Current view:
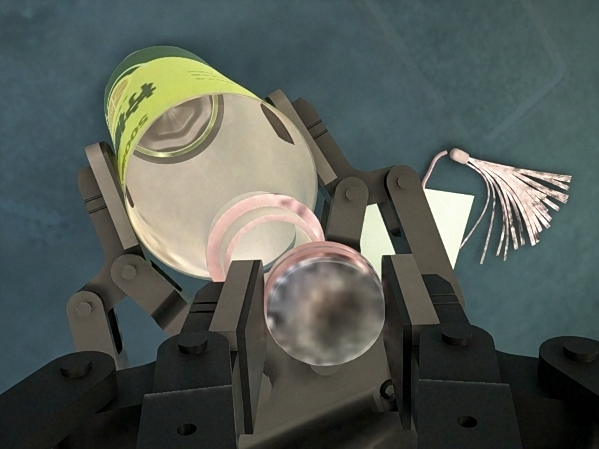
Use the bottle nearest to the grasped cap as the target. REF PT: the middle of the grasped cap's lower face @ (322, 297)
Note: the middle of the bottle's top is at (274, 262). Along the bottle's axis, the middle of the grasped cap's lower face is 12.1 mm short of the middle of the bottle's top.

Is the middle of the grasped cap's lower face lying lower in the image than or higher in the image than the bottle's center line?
Lower
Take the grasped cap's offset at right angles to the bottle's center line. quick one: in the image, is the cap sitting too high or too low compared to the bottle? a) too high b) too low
b
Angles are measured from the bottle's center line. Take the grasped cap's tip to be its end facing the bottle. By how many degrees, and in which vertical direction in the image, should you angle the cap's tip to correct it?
3° up
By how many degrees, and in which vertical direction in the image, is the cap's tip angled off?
3° down
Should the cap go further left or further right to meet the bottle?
left
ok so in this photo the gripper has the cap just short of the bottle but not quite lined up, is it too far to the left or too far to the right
too far to the right
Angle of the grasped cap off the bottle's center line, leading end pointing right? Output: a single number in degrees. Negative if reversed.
16
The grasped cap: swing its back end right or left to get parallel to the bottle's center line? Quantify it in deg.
16 deg right
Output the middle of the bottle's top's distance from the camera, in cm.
16.9 cm
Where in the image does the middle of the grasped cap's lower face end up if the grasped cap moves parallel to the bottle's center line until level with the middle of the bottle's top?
(309, 278)
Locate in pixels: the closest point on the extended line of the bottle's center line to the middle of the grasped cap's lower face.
(285, 281)
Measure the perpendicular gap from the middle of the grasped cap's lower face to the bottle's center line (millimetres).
10.4
